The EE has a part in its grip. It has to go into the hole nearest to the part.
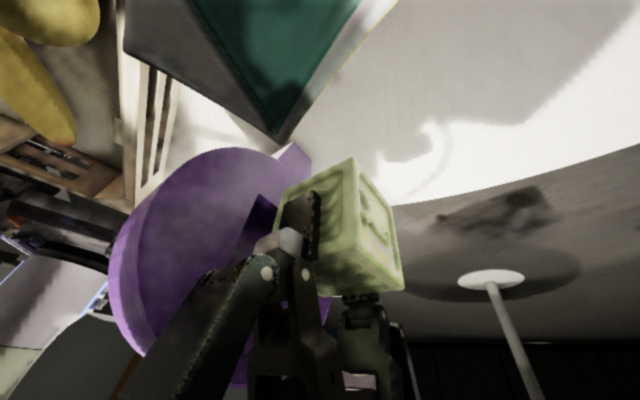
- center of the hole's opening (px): (275, 244)
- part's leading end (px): (302, 243)
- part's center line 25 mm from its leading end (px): (333, 234)
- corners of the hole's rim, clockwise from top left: (258, 192), (306, 230), (293, 298), (225, 268)
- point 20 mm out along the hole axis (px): (297, 238)
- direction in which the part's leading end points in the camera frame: [-0.80, 0.32, 0.51]
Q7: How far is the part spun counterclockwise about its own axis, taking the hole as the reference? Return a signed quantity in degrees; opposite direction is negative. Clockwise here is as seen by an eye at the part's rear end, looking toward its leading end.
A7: 2
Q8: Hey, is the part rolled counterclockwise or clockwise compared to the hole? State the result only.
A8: counterclockwise
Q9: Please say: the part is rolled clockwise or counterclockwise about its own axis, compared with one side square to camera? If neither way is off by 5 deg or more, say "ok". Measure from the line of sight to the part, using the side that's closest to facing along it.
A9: clockwise
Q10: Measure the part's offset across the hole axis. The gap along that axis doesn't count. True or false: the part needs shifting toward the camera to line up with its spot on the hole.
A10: True
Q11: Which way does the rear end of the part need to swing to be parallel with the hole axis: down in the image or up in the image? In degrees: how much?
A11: 1 deg down
